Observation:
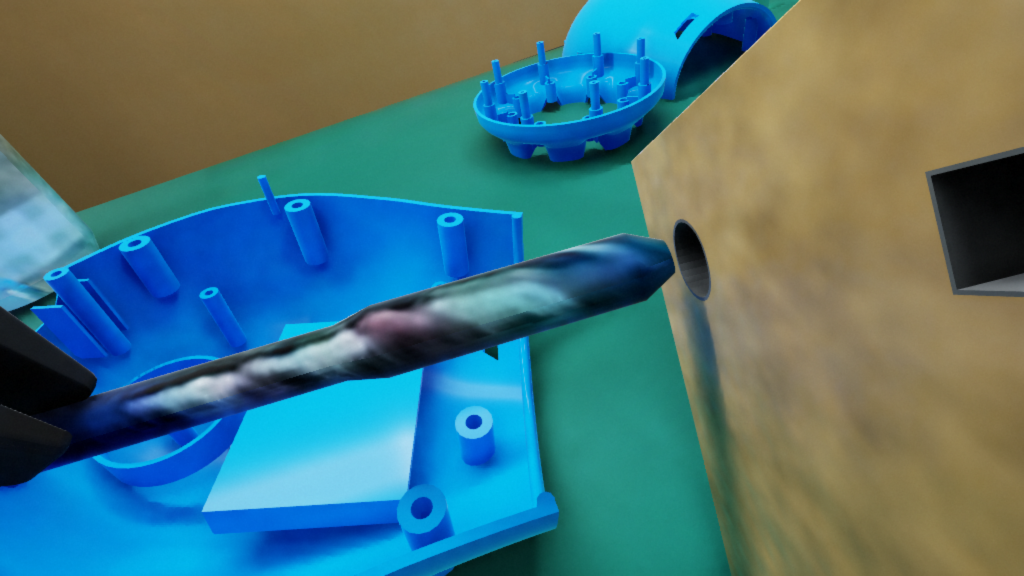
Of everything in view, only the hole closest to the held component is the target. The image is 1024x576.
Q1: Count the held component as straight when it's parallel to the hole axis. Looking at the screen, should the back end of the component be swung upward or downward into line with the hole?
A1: upward
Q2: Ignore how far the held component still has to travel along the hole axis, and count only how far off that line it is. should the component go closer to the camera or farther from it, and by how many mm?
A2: closer to the camera, 1 mm
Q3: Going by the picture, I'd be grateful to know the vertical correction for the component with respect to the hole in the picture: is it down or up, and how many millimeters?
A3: Down, 1 mm
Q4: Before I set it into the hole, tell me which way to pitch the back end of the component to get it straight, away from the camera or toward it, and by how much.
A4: Toward the camera by 3°
